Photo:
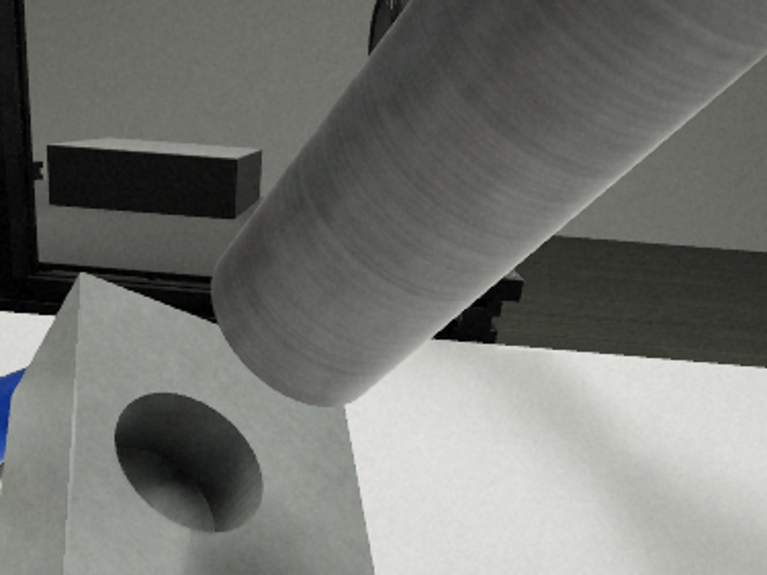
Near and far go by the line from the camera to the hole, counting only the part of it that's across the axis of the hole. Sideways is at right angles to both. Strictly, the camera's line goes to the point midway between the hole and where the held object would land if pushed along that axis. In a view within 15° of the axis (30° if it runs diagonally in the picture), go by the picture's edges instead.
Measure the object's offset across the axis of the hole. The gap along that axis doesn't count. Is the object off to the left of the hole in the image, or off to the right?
It's off to the left.
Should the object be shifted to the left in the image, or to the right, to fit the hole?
It should be shifted to the right.
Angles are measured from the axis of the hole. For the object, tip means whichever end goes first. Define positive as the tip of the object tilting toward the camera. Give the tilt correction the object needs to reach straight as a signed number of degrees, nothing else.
9
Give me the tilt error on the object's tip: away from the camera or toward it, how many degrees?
Away from the camera, 9°
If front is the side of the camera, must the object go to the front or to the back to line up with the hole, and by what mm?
To the back, 2.1 mm.
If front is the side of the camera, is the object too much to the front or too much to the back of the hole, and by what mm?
Too much to the front, 2.1 mm.
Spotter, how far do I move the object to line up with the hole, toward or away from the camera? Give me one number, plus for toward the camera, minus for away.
-2.1 mm
